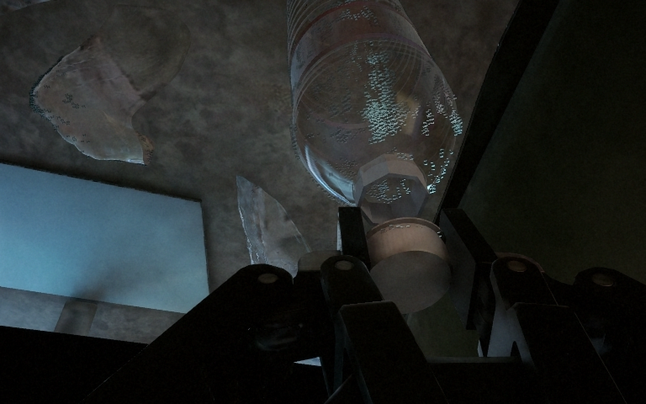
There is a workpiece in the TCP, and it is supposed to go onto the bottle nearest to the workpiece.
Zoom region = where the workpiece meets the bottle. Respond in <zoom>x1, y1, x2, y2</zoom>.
<zoom>320, 130, 490, 300</zoom>
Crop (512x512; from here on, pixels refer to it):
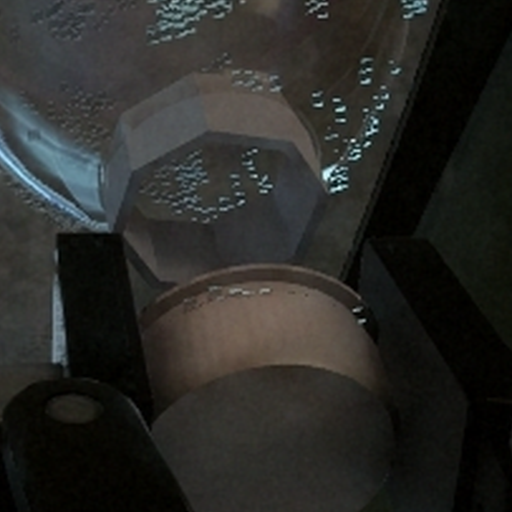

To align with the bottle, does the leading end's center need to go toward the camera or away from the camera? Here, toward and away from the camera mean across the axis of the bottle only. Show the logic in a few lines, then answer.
Leading end at (242, 373), bottle at (219, 218)
Gap along the axis ≈ 16.7 mm
Pushed straight on, it lands at (216, 269)
Its miss has a component of 48.4 px away from the camera
Scale that way ≈ 6.54 px/mm
Offset = 48.4 / 6.54 = 7.4 mm
=> toward

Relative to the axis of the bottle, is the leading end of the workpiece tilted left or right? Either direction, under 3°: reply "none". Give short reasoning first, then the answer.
Leading end at (242, 373)
10 mm back along its center line: (262, 438)
If it were straight, that would be at (260, 443)
The difference has a component of 3.2 px right
At about 9.88 px/mm, that's 3.2 / 9.88 = 0.3 mm
Its back end leans asin(0.3 / 10) = 2° that way, so its leading end points left
=> none

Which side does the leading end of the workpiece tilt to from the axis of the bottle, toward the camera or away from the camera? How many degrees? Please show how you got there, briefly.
Leading end at (242, 373)
10 mm back along its center line: (262, 438)
If it were straight, that would be at (260, 443)
The difference has a component of 4.0 px toward the camera
At about 6.49 px/mm, that's 4.0 / 6.49 = 0.6 mm
Its back end leans asin(0.6 / 10) = 3° that way, so its leading end points away from the camera
=> away, 3°
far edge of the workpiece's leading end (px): (267, 468)
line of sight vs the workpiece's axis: 44°
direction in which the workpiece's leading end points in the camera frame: [-0.08, -0.59, 0.81]
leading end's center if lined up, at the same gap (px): (246, 321)
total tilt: 4°
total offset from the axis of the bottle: 7.6 mm
